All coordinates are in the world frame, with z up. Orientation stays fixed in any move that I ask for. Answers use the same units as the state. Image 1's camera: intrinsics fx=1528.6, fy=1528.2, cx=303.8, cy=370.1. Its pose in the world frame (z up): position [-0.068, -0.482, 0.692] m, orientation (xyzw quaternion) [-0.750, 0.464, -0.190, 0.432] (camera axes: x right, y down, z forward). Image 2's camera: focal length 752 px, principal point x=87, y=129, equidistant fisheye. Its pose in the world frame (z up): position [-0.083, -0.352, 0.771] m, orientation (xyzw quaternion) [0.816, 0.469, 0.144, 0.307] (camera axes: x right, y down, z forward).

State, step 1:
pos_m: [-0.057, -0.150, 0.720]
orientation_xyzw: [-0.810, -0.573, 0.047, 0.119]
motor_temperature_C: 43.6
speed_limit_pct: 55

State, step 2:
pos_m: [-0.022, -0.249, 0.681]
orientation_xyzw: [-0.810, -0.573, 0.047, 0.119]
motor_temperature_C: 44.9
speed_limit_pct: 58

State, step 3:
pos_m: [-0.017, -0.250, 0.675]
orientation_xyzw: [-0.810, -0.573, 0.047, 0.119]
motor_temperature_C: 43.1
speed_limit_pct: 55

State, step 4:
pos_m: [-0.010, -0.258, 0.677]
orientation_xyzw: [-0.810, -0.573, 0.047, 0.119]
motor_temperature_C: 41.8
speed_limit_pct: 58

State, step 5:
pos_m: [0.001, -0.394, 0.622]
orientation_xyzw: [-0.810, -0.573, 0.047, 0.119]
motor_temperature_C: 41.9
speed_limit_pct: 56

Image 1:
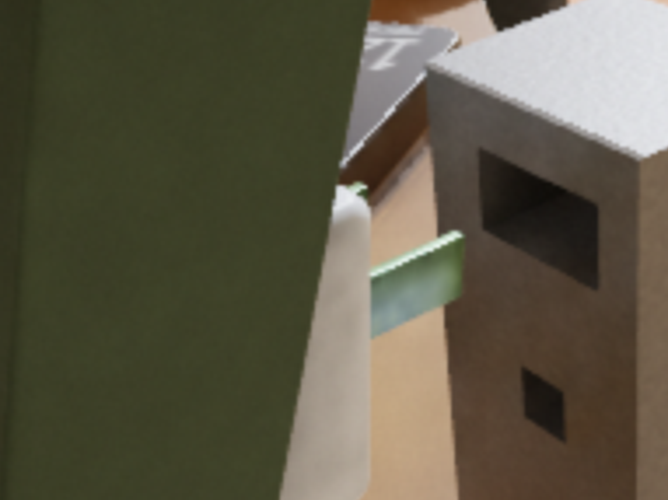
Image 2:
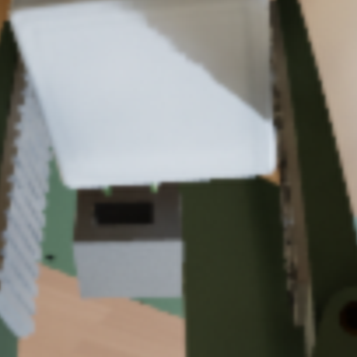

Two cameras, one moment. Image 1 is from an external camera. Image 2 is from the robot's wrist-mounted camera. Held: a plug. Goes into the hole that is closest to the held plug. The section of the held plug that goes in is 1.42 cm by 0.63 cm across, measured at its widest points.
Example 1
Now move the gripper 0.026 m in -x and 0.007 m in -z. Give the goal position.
[-0.025, -0.394, 0.615]
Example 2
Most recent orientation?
[-0.810, -0.573, 0.047, 0.119]
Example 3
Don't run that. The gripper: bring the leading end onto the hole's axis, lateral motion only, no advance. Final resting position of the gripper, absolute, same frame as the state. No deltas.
[0.000, -0.397, 0.620]
